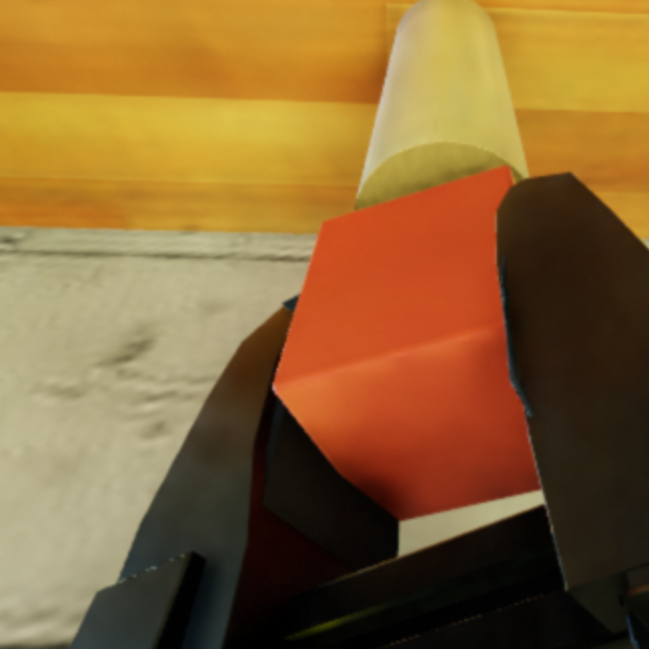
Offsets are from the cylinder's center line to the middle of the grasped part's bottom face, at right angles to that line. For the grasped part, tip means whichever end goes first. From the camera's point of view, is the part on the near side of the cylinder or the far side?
The far side.

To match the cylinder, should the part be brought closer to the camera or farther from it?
Closer

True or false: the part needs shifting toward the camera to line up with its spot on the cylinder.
True

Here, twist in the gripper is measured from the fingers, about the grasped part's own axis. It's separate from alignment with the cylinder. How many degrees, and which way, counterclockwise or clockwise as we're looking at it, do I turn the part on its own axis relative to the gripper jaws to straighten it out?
13 degrees counterclockwise

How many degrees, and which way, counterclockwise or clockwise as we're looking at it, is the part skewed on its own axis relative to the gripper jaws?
13 degrees clockwise

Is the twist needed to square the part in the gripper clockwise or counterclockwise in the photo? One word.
counterclockwise
